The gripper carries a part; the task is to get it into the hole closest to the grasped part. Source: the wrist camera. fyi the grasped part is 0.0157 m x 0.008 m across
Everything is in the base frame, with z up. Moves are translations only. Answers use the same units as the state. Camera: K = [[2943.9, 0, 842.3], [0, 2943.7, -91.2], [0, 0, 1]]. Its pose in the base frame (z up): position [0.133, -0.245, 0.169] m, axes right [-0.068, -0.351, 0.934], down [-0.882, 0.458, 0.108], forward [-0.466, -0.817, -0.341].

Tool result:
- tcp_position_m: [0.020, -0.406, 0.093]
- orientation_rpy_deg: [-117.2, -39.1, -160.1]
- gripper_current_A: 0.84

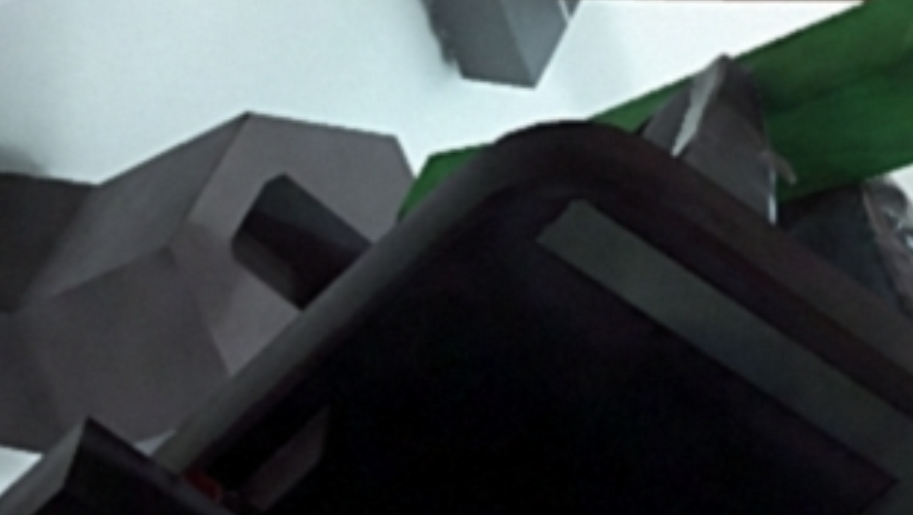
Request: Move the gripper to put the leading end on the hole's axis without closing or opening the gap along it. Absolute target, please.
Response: [0.021, -0.412, 0.094]
